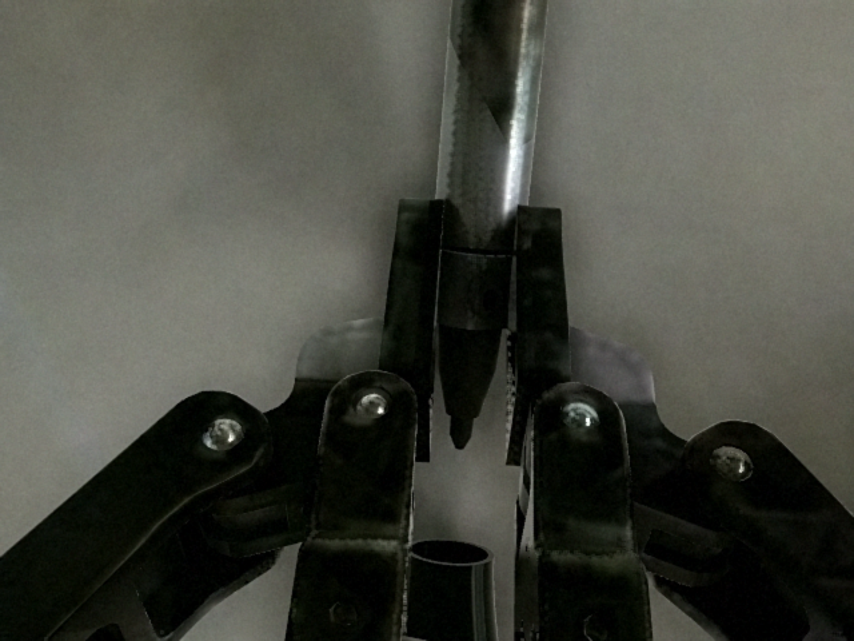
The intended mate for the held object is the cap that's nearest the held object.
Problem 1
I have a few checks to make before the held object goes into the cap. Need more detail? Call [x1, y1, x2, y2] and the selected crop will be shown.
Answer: [290, 271, 660, 641]
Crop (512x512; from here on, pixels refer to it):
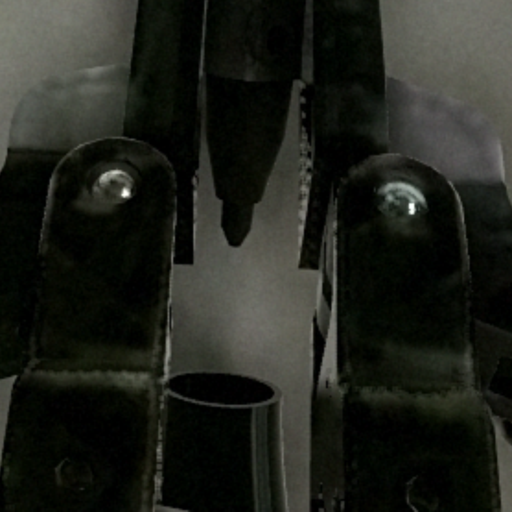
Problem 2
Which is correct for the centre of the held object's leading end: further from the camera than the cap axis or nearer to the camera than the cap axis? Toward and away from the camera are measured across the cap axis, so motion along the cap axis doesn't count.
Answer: Further
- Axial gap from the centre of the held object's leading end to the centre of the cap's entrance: 17.5 mm
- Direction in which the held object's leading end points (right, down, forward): [-0.08, 0.97, 0.23]
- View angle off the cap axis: 74.0 deg
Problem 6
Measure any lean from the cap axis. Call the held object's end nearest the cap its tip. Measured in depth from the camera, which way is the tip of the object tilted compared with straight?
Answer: Away from the camera
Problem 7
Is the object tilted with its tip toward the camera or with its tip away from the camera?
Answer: It's tilted 11.1° with its tip away from the camera.
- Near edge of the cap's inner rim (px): [219, 404]
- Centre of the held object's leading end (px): [234, 246]
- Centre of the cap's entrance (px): [220, 388]
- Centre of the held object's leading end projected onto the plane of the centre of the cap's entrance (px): [223, 382]
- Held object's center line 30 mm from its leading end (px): [255, 16]
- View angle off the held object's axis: 68.9 deg
